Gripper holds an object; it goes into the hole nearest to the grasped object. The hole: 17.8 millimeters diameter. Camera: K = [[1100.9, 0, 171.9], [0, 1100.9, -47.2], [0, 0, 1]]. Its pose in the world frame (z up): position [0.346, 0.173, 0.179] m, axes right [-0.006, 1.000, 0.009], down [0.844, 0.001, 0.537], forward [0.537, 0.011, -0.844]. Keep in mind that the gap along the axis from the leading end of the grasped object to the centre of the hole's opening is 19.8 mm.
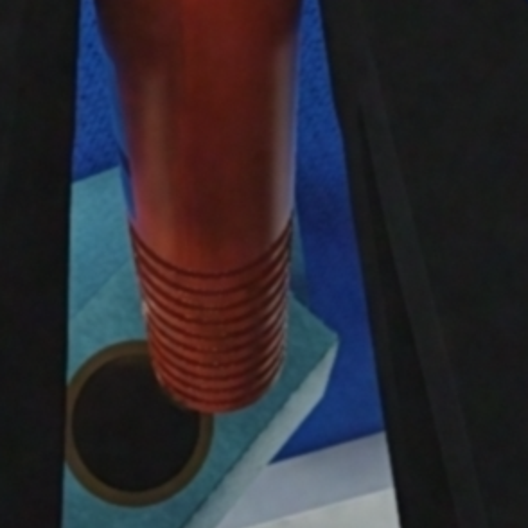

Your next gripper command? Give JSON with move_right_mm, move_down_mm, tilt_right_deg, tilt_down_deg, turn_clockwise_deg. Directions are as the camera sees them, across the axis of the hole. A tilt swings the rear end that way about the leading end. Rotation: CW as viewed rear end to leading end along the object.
{"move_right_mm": -11.8, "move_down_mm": 5.0, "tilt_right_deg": 0, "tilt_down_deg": 11, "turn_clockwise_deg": 0}
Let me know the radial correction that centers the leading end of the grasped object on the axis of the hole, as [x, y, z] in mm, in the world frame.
[2.8, -11.8, 4.2]
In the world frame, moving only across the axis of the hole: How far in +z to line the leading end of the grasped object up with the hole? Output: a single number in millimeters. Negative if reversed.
+4
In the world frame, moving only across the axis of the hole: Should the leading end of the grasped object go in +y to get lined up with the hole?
no
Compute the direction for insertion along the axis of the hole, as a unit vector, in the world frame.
[0.91, 0.06, -0.42]
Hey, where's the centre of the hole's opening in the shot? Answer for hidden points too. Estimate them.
(135, 420)
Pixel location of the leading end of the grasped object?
(217, 347)
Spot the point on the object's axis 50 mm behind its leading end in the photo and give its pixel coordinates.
(205, 115)
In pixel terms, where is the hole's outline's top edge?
(136, 353)
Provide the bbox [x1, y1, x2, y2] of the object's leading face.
[150, 285, 285, 416]
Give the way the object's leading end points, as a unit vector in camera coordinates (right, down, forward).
[0.05, 0.69, 0.72]
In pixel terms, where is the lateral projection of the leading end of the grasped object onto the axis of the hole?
(122, 391)
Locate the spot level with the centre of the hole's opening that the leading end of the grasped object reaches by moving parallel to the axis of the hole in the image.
(220, 381)
